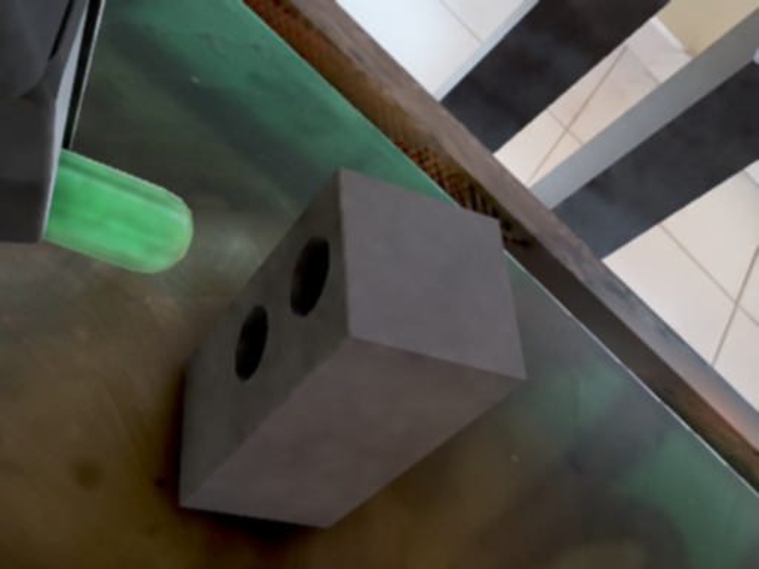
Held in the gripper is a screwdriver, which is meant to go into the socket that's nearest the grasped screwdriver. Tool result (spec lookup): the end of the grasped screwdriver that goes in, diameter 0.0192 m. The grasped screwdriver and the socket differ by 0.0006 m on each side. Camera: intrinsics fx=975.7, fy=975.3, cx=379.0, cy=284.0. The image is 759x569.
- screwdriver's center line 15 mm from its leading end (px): (123, 219)
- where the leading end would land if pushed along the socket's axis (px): (307, 276)
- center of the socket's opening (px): (309, 275)
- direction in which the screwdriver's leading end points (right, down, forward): [0.83, 0.32, 0.45]
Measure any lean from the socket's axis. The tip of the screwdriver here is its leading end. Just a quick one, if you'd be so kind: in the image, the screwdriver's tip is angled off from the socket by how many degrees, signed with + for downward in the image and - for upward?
+5°
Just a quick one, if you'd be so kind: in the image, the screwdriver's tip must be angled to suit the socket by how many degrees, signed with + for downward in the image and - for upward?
-5°
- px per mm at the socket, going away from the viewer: 1.6
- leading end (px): (186, 243)
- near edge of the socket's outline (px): (326, 280)
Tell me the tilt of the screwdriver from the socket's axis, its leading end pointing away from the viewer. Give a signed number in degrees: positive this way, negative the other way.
0
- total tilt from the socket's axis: 5°
